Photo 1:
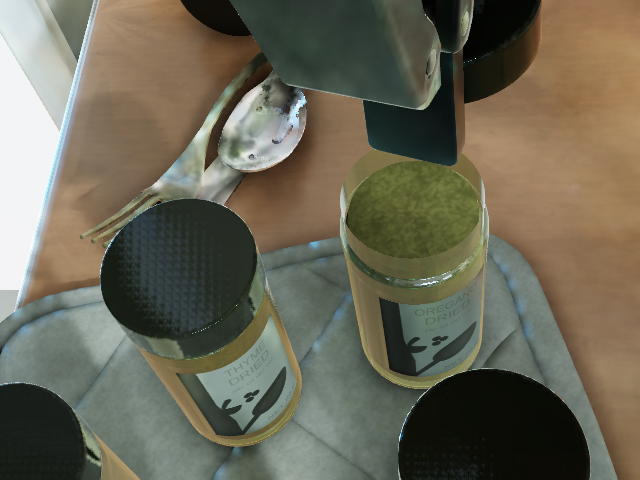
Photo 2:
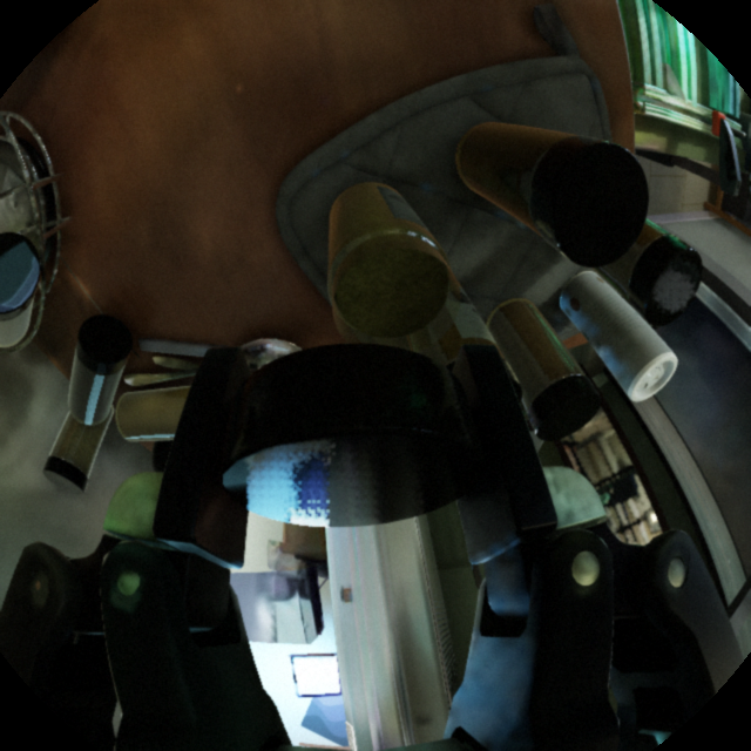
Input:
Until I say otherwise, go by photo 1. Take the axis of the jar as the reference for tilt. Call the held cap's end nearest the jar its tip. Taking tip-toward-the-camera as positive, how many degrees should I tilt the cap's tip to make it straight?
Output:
-2 degrees
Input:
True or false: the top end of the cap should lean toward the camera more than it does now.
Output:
True
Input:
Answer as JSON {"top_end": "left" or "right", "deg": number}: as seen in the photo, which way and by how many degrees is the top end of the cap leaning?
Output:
{"top_end": "left", "deg": 4}
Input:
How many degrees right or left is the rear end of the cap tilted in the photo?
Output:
4° left.
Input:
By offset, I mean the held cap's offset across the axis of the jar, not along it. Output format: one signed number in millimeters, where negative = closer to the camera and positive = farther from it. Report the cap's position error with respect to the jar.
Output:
14.1
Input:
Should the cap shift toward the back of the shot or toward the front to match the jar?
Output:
Toward the front
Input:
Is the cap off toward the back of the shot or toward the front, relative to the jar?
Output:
Toward the back
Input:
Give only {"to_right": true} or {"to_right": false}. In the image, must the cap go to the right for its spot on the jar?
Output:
{"to_right": false}
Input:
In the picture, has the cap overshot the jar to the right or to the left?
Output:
It has overshot to the right.
